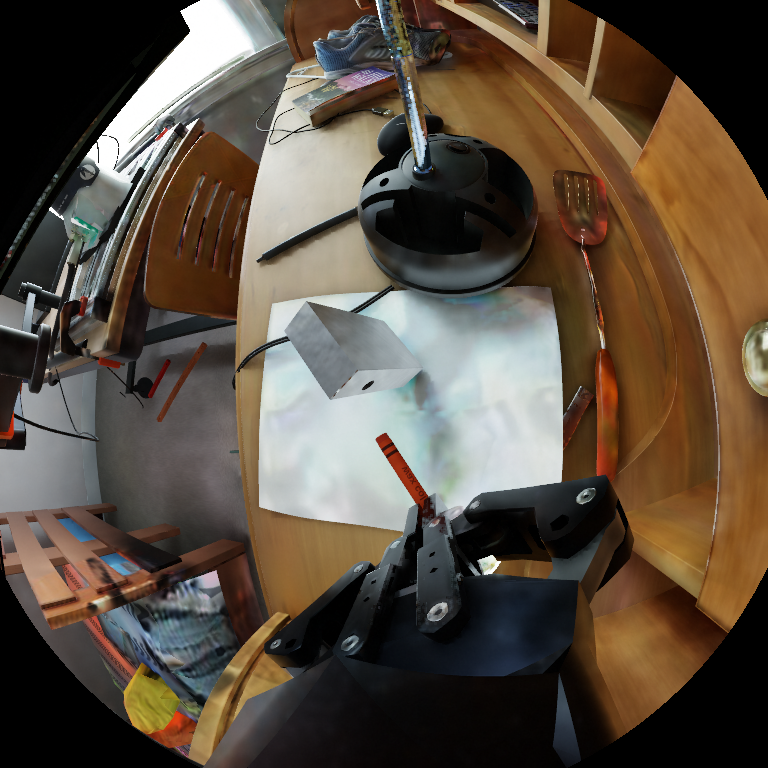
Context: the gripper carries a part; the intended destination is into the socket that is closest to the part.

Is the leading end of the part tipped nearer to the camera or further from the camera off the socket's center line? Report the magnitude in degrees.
3° further
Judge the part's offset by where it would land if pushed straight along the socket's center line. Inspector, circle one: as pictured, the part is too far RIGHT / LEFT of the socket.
Left
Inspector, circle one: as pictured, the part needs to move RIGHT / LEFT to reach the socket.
Right
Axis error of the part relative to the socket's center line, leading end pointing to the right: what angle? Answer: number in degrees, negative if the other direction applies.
4
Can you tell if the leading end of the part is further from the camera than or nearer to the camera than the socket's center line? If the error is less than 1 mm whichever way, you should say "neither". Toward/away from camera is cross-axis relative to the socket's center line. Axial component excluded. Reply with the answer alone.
Nearer
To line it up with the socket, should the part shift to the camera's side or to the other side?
the other side
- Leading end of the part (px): (380, 435)
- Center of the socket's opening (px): (368, 385)
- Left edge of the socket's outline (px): (361, 390)
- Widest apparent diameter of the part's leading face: 14 px
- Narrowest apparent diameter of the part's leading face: 2 px
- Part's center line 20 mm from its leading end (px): (399, 465)
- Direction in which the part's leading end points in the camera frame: [-0.53, -0.79, 0.31]
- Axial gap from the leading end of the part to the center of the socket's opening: 31.1 mm
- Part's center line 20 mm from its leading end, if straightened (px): (401, 464)
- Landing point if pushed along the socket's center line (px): (349, 393)
